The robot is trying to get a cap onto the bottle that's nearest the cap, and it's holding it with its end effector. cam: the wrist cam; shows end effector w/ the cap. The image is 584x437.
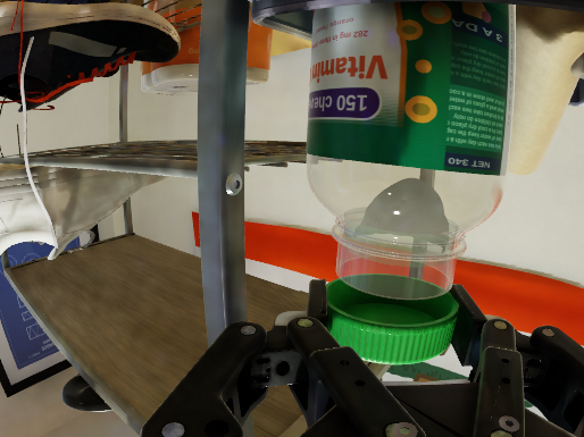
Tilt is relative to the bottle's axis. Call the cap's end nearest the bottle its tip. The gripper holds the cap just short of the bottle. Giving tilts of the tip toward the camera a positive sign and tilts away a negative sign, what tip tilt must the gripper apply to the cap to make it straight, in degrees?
+3°
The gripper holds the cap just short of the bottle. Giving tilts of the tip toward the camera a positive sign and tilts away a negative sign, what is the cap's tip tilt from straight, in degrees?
-3°
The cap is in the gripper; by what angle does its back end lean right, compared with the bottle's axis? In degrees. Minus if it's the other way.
1
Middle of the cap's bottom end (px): [390, 295]
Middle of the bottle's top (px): [394, 275]
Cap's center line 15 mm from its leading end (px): [386, 327]
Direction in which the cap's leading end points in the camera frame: [0.03, -0.97, -0.25]
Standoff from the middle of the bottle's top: 8 mm
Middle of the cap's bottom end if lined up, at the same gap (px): [391, 292]
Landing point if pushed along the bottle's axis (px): [392, 278]
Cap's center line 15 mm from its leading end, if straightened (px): [385, 326]
